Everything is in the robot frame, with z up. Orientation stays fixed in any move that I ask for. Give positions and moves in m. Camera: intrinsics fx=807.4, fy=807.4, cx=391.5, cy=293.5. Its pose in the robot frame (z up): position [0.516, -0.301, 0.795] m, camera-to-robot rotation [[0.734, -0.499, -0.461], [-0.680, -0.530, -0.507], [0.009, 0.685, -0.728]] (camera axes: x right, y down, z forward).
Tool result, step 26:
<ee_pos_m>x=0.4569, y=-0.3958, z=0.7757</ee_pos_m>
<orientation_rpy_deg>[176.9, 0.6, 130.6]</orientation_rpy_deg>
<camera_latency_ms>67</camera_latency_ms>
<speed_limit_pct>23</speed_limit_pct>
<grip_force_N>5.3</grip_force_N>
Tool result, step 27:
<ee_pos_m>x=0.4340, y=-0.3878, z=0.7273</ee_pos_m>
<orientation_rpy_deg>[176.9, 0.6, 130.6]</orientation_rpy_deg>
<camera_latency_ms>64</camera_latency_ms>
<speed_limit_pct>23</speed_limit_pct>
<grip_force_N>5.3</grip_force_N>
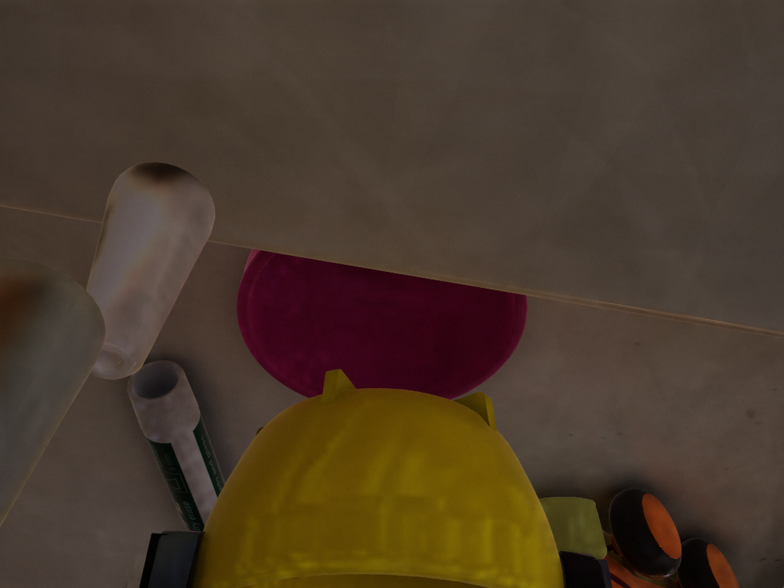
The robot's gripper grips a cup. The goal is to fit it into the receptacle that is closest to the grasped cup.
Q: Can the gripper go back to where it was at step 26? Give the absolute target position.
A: x=0.4569, y=-0.3958, z=0.7757

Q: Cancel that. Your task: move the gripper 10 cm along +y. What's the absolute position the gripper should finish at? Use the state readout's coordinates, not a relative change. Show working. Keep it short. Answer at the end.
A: Now at x=0.4340, y=-0.3878, z=0.7273
Move by x=0.0000, y=0.1000, z=0.0000
x: 0.4340 + 0.0000 = 0.4340
y: -0.3878 + 0.1000 = -0.2878
z: 0.7273 + 0.0000 = 0.7273
Answer: x=0.4340, y=-0.2878, z=0.7273
